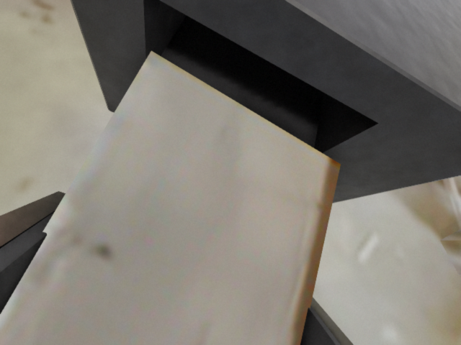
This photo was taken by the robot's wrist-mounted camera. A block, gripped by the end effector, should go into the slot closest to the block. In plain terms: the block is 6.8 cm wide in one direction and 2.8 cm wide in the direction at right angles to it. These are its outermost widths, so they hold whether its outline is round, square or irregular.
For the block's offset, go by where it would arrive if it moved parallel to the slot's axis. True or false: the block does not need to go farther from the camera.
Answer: True

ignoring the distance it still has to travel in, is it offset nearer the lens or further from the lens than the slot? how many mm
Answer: further from the lens, 12 mm

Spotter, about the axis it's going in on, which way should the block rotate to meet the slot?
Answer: Counterclockwise

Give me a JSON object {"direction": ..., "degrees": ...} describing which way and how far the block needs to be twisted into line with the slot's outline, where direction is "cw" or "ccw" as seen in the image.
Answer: {"direction": "ccw", "degrees": 7}

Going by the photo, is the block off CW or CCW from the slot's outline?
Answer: It's off 7° CW.

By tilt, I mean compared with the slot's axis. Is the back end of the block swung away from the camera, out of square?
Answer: Yes

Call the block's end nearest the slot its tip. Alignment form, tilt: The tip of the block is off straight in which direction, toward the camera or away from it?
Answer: The tip is off straight by 6° toward the camera.

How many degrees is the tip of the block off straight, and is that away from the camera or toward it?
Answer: 6°, toward the camera
